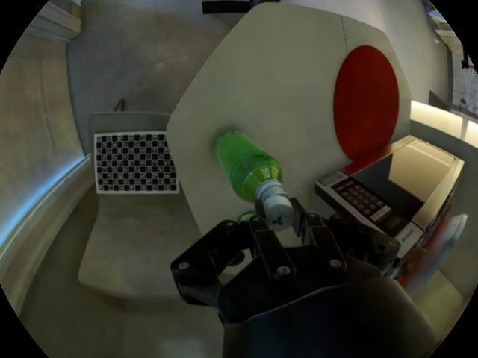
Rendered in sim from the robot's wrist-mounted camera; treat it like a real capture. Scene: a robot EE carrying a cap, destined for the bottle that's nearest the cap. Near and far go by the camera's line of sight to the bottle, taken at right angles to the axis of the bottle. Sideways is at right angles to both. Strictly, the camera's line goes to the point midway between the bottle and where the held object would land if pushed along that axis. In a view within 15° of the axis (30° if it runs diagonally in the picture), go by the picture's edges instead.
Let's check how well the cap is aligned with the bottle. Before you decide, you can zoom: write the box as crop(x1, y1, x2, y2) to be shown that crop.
crop(220, 150, 320, 250)
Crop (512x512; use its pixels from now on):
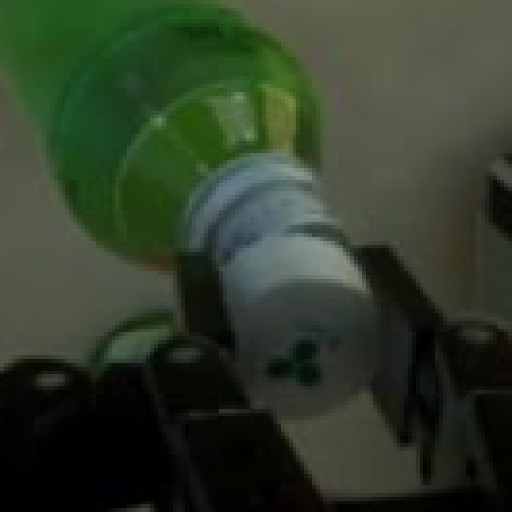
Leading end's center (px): (286,304)
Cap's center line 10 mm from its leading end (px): (294,332)
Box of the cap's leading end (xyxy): [205, 231, 364, 371]
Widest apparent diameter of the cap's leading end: 163 px
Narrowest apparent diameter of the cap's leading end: 137 px
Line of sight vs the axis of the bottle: 45.2 deg
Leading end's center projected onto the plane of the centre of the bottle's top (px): (275,290)
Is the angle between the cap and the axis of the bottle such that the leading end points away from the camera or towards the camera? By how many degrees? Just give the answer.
16.5 deg away
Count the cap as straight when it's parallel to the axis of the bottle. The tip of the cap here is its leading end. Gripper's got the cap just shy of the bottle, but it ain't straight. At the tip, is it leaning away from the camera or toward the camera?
Away
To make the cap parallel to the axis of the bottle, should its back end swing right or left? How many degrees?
9.3 deg right
